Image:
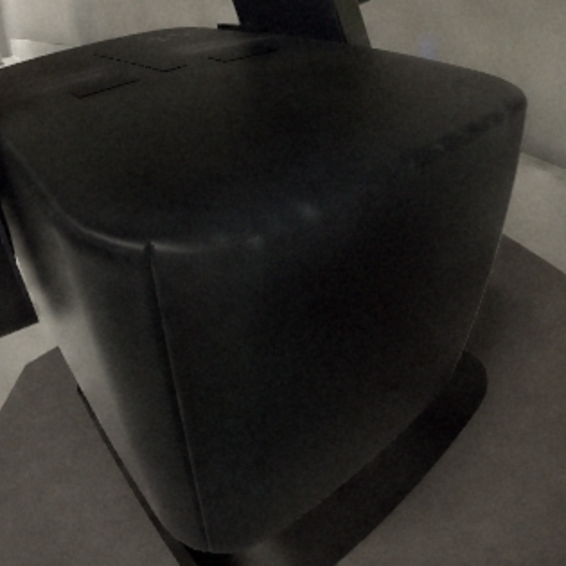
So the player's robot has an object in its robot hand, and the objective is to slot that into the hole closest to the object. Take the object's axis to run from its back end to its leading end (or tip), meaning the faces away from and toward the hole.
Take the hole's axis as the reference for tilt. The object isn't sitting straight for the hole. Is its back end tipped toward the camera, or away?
Toward

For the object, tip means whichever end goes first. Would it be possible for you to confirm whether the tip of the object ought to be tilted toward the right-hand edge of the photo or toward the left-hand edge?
It ought to be tilted toward the right-hand edge.

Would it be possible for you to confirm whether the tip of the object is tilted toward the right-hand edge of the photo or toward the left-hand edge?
It is tilted toward the left-hand edge.
